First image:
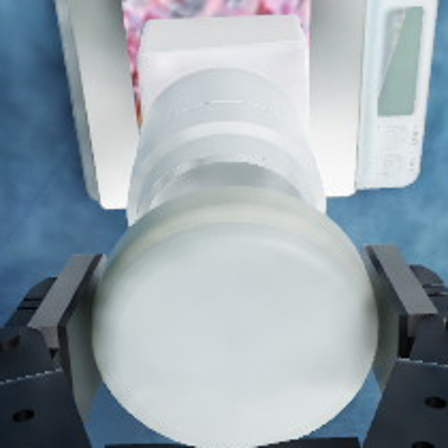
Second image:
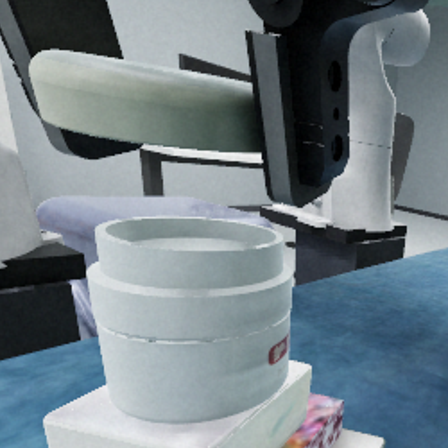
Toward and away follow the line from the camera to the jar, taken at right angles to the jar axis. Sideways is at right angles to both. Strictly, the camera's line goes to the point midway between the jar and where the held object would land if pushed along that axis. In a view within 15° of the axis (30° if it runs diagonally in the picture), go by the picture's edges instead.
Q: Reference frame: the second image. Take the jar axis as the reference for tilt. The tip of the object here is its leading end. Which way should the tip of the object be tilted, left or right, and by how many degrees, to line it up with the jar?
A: Left, 3 degrees
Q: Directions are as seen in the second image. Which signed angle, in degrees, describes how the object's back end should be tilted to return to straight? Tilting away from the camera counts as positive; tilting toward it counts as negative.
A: +6°
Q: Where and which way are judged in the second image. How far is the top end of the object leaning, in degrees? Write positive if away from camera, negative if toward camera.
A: -6°
